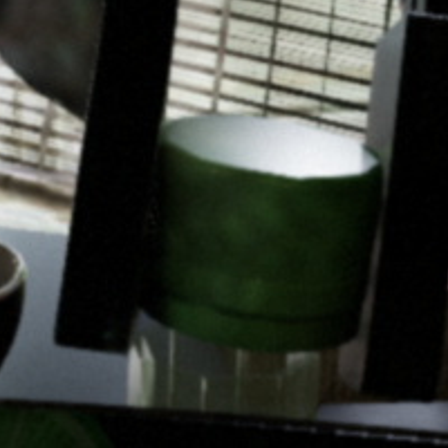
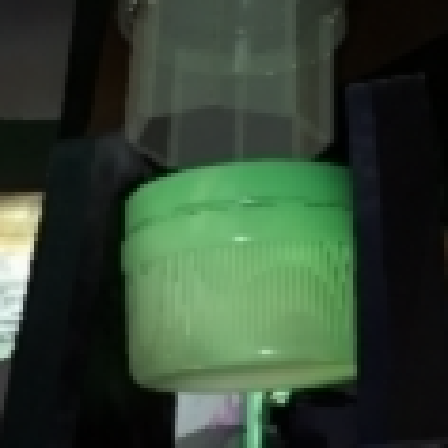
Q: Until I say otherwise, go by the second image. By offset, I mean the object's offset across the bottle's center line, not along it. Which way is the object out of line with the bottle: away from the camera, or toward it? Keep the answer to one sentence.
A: It is out of line away from the camera.
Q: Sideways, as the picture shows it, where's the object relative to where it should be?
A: Too far right
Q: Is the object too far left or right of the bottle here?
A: right
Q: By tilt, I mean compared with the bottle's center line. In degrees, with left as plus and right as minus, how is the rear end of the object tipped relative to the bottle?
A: -5.8°
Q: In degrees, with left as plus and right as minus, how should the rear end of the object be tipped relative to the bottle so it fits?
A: +5.8°
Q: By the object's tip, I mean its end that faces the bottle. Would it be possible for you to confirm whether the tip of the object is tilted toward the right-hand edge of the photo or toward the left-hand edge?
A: It is tilted toward the left-hand edge.
